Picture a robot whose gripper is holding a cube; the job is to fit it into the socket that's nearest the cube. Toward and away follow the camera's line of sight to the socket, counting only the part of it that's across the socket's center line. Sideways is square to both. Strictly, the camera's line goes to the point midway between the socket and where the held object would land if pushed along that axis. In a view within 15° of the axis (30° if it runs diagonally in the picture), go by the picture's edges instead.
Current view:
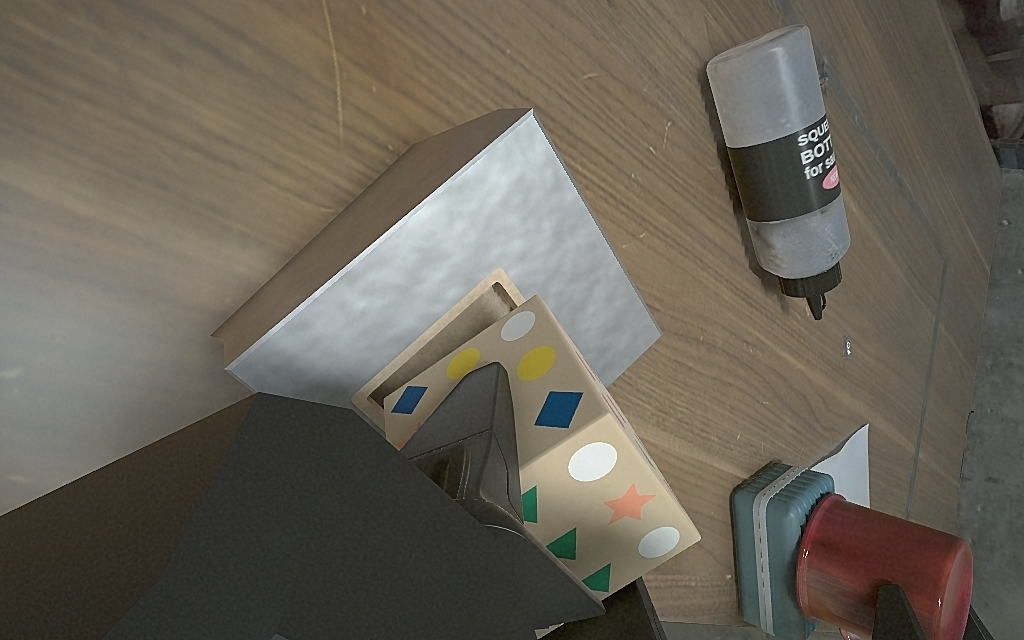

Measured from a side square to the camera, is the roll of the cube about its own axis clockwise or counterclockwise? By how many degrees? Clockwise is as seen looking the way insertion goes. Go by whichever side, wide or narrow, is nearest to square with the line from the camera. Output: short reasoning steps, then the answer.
Across its leading end, its midline runs from [437, 449] to [581, 353]
Square to the camera, that would run from [425, 433] to [589, 371]
So it's rolled about 16° counterclockwise
So: Counterclockwise, 16 deg
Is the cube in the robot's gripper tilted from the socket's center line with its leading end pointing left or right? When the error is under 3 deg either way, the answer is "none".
Right
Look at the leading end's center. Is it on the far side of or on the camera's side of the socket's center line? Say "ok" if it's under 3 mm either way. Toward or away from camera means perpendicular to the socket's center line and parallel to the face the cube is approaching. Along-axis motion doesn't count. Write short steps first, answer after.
Leading end at [508, 402], socket at [481, 392]
Gap along the axis ≈ 20.9 mm
Pushed straight in, it lands at [482, 376]
Its miss has a component of 10.0 px towards the camera
Scale that way ≈ 2.33 px/mm
Offset = 10.0 / 2.33 = 4.3 mm
So: Camera's side
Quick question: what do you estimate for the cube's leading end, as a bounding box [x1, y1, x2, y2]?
[381, 291, 618, 493]
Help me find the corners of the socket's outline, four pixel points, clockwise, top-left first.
[364, 398], [497, 279], [578, 387], [466, 492]
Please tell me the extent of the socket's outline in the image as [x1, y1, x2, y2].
[364, 279, 578, 492]
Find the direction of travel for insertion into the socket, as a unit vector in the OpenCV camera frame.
[-0.44, -0.31, 0.85]
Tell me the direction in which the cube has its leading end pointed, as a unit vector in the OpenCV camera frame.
[-0.23, -0.48, 0.84]
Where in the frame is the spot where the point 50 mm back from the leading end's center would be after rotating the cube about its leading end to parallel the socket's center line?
[594, 489]
